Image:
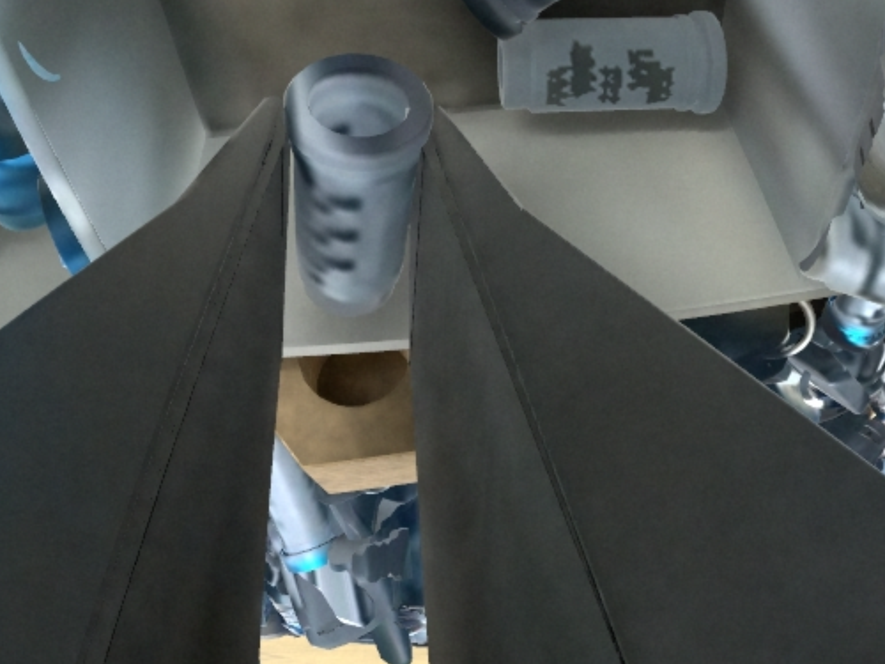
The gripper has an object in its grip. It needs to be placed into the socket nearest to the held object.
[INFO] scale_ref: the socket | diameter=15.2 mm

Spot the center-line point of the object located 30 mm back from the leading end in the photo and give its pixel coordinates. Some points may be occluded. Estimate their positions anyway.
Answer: (358, 99)
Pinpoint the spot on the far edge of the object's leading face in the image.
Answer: (335, 243)
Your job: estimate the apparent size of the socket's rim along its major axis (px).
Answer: 114 px
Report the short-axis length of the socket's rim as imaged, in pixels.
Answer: 106 px
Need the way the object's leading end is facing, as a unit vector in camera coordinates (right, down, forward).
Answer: [-0.10, 0.70, 0.71]
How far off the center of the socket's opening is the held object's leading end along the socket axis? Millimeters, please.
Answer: 11.3 mm
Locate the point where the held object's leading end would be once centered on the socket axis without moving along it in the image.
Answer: (343, 323)
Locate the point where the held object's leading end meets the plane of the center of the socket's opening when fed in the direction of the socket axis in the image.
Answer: (357, 310)
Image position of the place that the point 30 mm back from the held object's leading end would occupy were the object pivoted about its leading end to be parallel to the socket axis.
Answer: (314, 152)
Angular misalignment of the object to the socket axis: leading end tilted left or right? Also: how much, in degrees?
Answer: Left, 11°
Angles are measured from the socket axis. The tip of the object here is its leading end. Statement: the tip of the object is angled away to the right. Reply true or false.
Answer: false
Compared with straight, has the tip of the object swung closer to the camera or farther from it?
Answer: closer
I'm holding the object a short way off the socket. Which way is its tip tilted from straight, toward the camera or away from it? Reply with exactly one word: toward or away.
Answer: toward
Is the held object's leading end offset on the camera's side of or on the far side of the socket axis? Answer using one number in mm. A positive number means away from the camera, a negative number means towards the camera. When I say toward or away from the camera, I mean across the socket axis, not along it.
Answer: 5.4
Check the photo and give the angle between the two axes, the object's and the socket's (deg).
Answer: 14°
